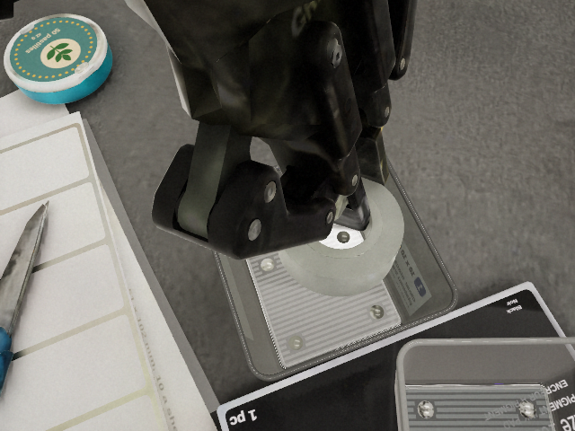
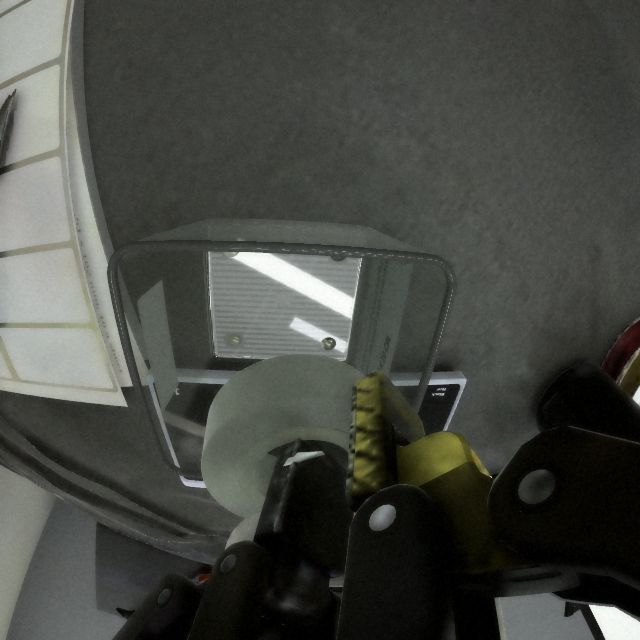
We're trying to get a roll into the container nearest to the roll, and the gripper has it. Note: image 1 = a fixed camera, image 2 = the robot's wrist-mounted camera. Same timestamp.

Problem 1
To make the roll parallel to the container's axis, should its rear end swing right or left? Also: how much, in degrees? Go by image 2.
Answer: Left, 5 deg
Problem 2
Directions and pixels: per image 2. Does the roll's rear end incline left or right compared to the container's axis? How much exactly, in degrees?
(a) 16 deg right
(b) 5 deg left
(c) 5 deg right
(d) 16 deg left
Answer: c
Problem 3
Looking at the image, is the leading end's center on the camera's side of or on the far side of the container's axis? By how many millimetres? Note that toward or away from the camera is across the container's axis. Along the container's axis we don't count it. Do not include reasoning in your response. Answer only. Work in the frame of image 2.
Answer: Far side, 4.0 mm
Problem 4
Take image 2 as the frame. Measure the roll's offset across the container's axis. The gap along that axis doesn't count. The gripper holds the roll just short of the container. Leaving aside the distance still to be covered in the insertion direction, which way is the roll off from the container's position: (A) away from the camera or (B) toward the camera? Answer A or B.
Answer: A
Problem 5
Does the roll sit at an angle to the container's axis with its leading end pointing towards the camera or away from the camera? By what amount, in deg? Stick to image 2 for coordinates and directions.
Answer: Away, 5 deg
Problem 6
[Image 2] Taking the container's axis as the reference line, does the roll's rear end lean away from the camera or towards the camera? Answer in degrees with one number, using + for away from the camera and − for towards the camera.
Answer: -5
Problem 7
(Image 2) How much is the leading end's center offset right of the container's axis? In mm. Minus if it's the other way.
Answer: +5.9
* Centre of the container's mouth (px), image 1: (320, 245)
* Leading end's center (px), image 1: (336, 241)
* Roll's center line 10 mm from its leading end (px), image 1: (337, 230)
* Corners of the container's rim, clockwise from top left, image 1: (198, 195), (372, 135), (460, 302), (257, 381)
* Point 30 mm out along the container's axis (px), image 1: (320, 219)
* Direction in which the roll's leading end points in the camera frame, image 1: [0.01, 0.52, 0.86]
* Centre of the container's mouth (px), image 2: (277, 399)
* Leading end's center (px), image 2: (296, 429)
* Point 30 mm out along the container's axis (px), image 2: (275, 477)
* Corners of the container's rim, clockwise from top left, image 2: (108, 251), (457, 266), (388, 478), (167, 472)
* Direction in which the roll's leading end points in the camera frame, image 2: [-0.17, -0.40, 0.90]
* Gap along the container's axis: 9.3 mm
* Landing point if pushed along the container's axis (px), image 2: (295, 408)
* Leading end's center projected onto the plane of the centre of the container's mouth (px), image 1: (335, 248)
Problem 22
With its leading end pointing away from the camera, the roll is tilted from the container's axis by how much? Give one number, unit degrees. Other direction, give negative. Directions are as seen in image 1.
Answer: -7
